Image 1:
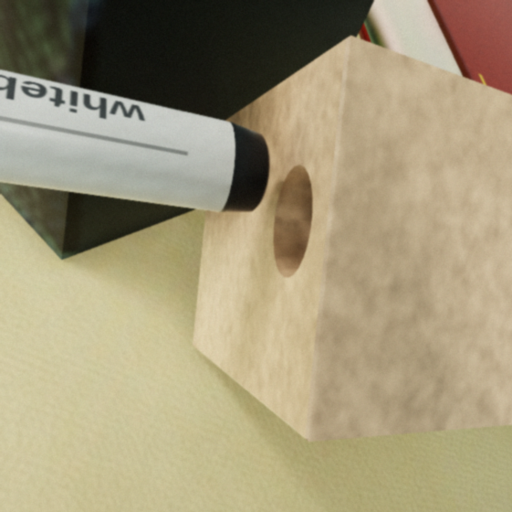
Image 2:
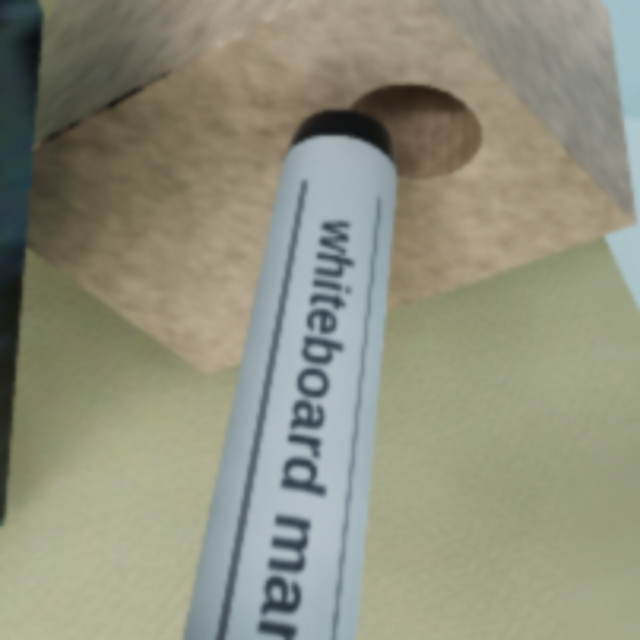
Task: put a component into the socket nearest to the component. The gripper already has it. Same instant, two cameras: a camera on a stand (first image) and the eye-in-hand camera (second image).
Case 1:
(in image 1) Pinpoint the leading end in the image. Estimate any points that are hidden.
[259, 173]

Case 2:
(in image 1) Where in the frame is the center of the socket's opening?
[291, 221]

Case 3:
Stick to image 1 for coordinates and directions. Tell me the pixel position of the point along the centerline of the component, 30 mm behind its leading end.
[64, 138]

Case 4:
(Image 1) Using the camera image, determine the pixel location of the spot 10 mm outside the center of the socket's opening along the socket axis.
[234, 213]

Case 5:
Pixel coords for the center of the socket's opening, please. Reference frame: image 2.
[412, 133]

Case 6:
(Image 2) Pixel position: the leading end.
[344, 139]

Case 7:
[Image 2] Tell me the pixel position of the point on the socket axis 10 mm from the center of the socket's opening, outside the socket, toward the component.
[407, 186]

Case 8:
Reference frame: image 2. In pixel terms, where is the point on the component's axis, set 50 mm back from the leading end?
[290, 502]

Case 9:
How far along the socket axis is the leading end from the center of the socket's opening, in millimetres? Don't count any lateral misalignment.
5.0 mm

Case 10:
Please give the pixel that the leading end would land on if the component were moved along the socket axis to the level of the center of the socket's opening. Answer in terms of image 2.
[348, 114]

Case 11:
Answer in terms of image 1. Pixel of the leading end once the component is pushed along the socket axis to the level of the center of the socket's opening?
[286, 178]

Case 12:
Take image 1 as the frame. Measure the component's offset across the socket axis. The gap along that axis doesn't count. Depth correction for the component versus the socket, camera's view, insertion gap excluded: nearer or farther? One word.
nearer

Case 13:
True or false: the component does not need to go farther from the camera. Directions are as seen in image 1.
True

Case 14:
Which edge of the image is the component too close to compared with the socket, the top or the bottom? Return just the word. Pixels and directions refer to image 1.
top

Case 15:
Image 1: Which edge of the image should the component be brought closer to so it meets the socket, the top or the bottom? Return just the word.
bottom
